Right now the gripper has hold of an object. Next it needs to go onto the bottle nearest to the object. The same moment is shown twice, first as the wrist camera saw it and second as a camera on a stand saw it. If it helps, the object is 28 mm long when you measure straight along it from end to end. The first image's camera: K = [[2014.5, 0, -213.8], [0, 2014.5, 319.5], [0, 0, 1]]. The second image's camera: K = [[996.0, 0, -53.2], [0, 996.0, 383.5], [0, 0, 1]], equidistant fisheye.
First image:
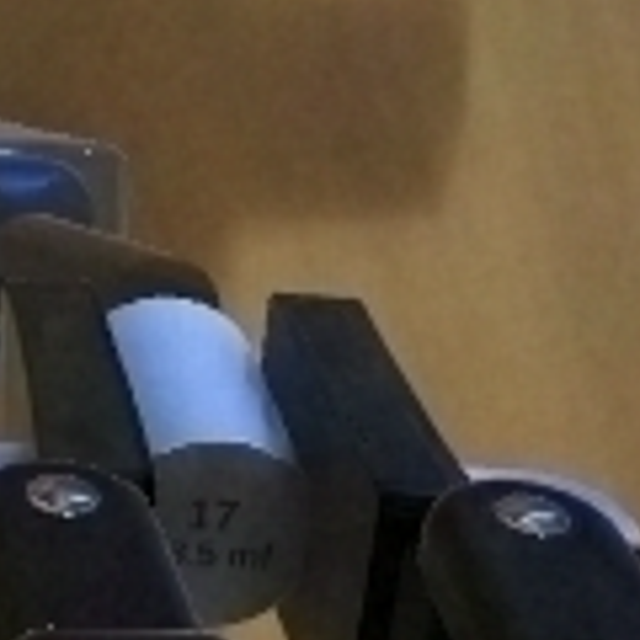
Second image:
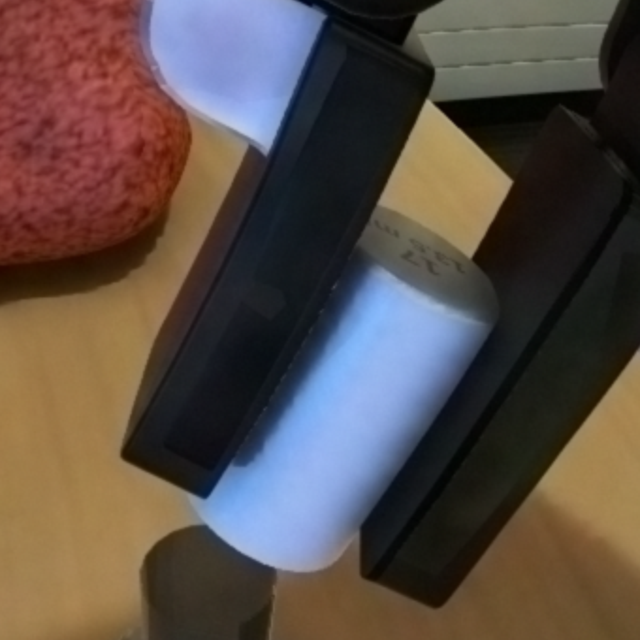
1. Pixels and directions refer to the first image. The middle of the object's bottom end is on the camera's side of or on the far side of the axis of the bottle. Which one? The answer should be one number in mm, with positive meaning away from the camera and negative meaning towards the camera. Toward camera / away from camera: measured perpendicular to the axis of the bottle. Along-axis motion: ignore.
-2.7
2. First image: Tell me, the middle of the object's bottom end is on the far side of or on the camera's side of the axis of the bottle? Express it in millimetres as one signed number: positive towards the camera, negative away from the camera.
+2.7
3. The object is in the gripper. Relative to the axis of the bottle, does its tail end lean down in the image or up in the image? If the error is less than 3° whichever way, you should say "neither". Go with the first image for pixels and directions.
Down
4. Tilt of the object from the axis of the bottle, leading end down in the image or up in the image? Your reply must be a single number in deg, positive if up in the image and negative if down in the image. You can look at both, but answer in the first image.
+19
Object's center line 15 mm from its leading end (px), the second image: x=344, y=375
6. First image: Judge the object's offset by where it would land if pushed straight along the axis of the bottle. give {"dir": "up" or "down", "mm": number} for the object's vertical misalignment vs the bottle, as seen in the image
{"dir": "down", "mm": 5.1}
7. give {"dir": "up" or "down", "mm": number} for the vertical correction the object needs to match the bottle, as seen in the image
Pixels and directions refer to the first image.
{"dir": "up", "mm": 5.1}
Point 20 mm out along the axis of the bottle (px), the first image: x=293, y=376
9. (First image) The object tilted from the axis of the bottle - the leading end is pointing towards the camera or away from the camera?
Away
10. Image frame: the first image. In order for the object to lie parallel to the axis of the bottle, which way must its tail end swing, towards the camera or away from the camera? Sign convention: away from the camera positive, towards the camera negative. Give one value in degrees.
+18
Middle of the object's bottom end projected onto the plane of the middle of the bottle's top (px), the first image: x=117, y=368
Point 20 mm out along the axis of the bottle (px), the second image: x=211, y=415
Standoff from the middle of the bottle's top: 7.0 mm
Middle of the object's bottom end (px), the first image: x=159, y=386
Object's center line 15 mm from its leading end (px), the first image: x=185, y=463
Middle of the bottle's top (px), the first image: x=161, y=326
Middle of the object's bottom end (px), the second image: x=264, y=501
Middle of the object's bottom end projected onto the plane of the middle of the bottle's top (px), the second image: x=260, y=552
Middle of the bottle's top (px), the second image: x=208, y=574
